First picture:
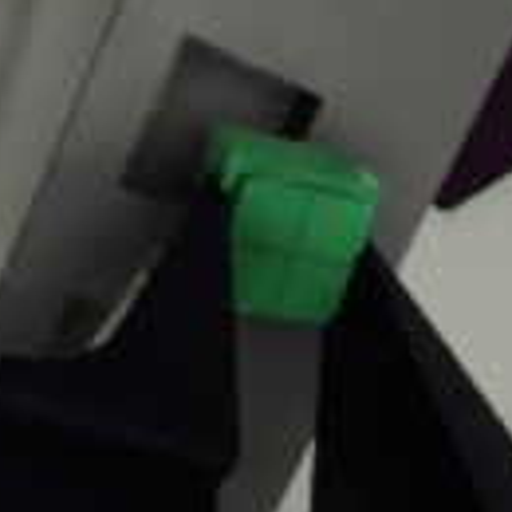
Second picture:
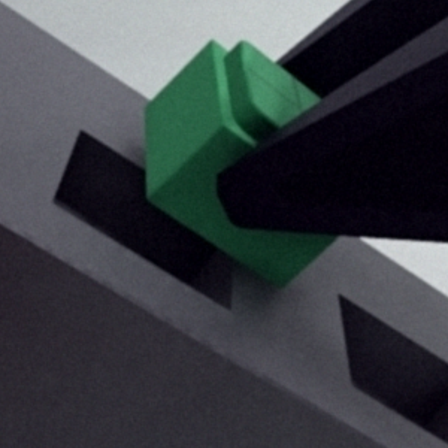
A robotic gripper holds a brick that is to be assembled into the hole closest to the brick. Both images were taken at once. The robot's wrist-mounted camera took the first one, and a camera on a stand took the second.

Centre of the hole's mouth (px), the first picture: (223, 140)
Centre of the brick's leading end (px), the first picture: (265, 207)
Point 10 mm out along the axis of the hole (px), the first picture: (237, 152)
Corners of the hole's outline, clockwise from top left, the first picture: (184, 31), (323, 99), (257, 238), (116, 185)
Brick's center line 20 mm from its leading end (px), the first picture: (286, 246)
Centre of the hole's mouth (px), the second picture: (151, 215)
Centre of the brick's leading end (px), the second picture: (211, 196)
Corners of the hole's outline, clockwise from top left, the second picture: (80, 128), (233, 226), (231, 312), (51, 202)
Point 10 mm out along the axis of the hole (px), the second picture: (184, 171)
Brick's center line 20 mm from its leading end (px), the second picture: (285, 124)
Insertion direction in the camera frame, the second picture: [-0.60, 0.75, 0.26]
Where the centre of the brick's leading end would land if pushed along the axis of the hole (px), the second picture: (199, 212)
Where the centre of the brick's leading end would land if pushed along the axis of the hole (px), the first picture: (259, 202)
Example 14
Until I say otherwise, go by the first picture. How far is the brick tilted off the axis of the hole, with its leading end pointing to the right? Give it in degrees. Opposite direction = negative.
8
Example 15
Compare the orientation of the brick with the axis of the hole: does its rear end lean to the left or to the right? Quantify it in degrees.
Left, 8°
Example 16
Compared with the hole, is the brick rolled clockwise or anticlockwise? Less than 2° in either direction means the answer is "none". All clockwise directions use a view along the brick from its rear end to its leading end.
Anticlockwise
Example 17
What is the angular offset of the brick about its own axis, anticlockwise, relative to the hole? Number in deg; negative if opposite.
11
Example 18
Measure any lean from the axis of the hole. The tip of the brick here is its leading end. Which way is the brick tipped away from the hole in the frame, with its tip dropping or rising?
rising
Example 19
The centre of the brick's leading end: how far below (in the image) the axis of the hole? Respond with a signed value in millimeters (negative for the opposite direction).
15
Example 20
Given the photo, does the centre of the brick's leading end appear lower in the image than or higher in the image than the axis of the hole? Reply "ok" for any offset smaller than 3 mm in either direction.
Lower
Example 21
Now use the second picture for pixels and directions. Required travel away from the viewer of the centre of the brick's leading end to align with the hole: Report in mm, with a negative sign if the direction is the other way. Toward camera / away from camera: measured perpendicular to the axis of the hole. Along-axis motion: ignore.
-15
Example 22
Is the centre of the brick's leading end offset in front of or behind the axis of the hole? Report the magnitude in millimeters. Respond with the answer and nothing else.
Behind, 15 mm
